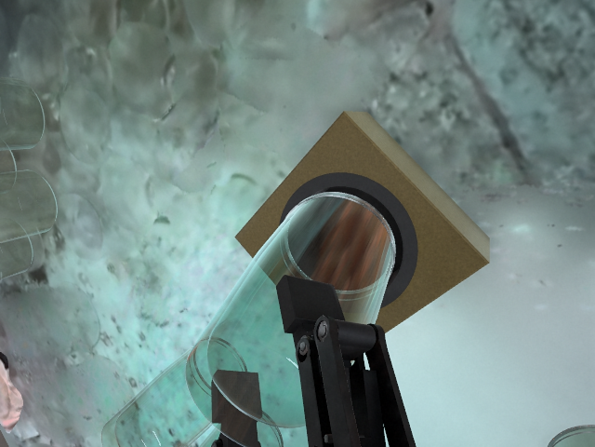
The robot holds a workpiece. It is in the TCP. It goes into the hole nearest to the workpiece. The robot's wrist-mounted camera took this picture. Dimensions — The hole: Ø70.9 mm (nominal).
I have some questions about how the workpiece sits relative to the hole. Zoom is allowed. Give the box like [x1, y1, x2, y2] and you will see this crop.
[150, 77, 520, 447]
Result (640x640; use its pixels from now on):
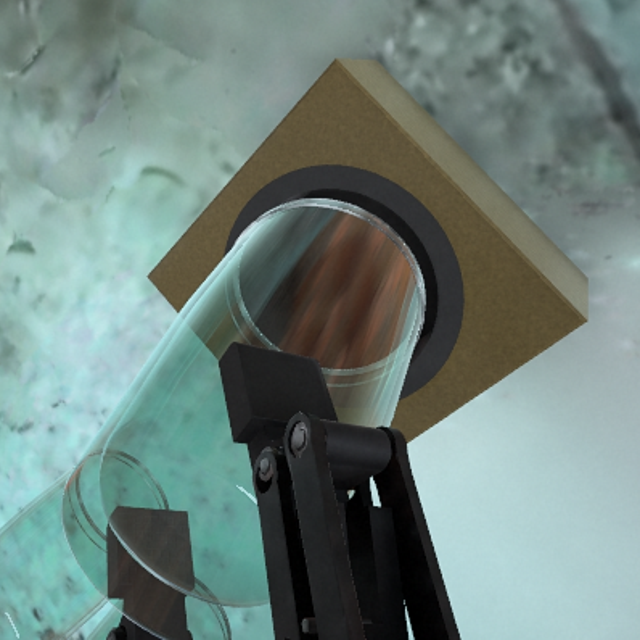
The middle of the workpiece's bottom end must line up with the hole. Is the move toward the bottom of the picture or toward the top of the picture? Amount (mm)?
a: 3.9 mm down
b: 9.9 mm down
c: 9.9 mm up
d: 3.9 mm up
a
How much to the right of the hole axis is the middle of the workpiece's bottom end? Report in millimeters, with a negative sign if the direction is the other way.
1.0
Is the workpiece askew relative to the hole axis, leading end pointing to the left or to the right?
left
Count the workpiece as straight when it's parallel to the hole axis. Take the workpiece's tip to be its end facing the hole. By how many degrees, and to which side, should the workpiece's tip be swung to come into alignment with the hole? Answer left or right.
6 degrees, right
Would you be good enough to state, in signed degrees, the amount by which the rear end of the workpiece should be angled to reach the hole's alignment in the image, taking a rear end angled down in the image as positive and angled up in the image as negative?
-10°
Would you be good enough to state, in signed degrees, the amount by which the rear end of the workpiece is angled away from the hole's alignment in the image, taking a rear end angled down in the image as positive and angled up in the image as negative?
+10°
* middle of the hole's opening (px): (333,291)
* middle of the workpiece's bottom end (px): (325,290)
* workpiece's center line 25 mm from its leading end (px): (303,329)
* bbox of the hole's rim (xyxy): [242, 188, 438, 386]
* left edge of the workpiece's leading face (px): (233,281)
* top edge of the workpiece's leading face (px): (323,197)
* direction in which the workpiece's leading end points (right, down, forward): [0.34, -0.41, 0.85]
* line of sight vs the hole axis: 26°
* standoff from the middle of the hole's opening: 11.2 mm
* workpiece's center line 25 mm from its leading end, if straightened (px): (295,314)
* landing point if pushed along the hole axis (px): (336,280)
